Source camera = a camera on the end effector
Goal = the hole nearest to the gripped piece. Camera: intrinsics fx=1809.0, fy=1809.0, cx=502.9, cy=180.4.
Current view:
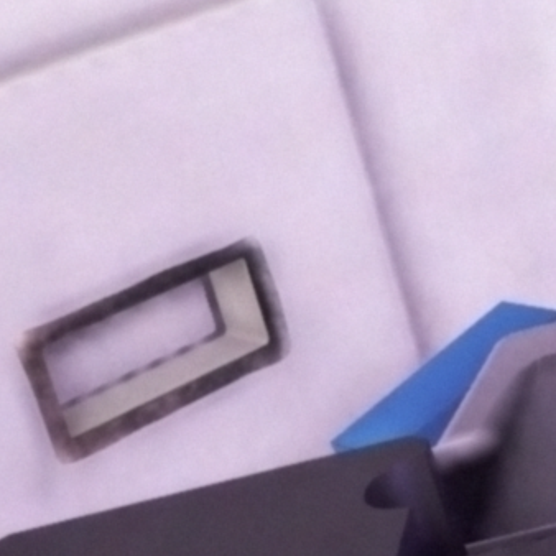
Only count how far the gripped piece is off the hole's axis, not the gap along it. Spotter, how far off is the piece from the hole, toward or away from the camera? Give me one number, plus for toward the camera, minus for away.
-9.5 mm
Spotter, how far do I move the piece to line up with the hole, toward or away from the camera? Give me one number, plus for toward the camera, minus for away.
+9.5 mm
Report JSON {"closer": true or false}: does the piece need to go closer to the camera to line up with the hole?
{"closer": true}
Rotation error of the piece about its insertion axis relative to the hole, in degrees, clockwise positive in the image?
-11
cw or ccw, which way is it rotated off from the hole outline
ccw
